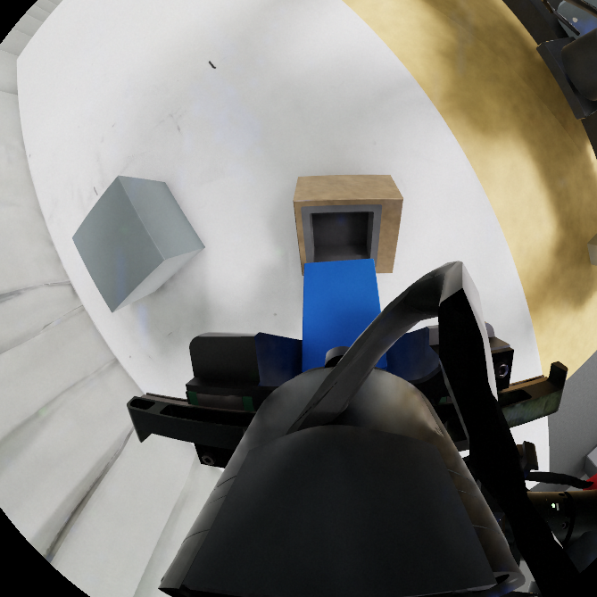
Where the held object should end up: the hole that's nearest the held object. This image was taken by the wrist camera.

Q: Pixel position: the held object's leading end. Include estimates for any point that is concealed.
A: x=340, y=279

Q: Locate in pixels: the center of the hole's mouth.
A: x=341, y=239

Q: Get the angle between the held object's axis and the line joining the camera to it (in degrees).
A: 57 deg

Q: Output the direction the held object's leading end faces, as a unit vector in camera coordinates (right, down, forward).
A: [-0.01, -0.83, 0.55]

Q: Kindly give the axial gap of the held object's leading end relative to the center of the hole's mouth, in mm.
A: 29 mm

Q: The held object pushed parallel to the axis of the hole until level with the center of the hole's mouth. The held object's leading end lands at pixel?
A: x=338, y=254

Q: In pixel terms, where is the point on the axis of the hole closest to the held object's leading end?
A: x=344, y=264

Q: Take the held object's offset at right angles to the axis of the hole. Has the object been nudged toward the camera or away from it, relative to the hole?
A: Away from it

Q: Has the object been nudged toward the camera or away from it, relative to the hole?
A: Away from it

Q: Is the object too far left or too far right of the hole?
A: left

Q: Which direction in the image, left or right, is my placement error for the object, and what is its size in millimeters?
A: Left, 3 mm

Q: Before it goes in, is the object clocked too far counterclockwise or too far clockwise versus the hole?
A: counterclockwise

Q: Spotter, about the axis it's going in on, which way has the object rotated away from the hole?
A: Counterclockwise

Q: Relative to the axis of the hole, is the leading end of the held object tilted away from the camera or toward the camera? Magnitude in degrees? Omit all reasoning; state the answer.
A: toward, 14 deg

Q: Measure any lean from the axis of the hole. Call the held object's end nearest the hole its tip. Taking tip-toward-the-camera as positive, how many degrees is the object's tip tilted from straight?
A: 14 degrees
